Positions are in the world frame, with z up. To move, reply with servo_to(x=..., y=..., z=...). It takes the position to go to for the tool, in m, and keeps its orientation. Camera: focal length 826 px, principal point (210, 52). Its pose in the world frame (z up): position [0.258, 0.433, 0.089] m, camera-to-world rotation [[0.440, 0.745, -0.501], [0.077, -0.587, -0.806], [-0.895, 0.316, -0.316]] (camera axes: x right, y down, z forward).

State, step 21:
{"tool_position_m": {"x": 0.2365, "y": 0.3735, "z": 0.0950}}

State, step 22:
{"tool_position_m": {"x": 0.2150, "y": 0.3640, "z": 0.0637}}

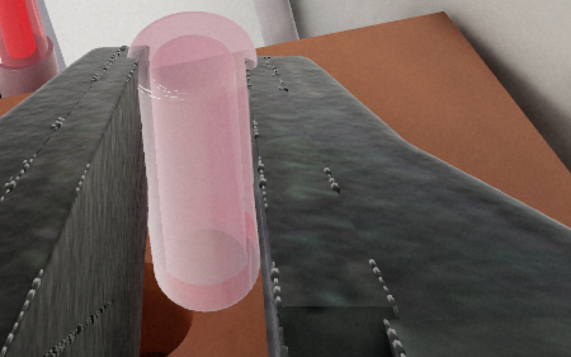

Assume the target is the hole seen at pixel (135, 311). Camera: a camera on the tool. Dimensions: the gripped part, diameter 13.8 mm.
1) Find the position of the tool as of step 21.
{"x": 0.2365, "y": 0.3735, "z": 0.0950}
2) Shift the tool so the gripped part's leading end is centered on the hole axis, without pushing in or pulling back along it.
servo_to(x=0.2149, y=0.3640, z=0.0742)
